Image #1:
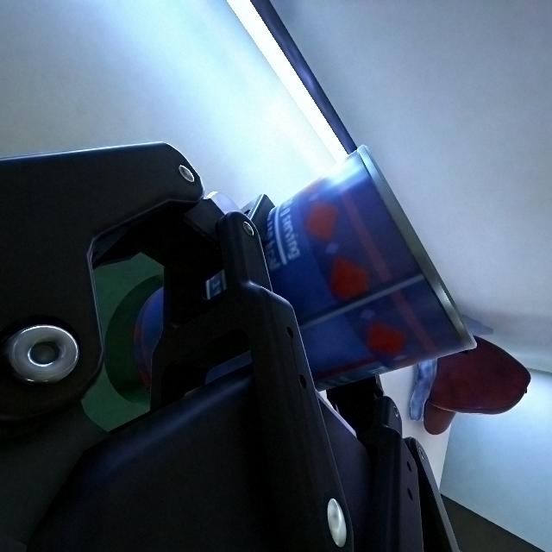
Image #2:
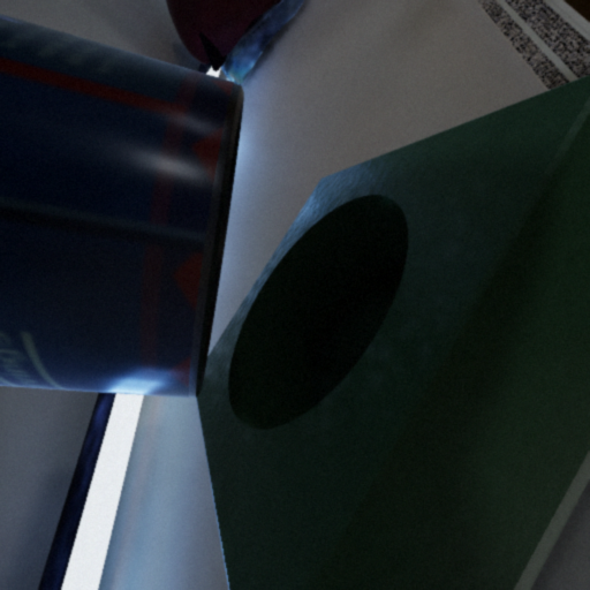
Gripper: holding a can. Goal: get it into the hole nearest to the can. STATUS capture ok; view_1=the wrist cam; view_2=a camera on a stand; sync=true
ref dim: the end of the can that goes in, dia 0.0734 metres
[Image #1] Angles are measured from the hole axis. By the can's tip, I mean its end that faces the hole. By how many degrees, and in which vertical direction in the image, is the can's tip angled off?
25° down

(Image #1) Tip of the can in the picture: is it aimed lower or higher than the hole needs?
lower

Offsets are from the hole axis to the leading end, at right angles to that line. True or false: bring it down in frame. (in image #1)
False

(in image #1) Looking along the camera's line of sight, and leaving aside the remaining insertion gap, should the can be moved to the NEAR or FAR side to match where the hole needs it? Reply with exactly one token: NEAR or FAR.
FAR
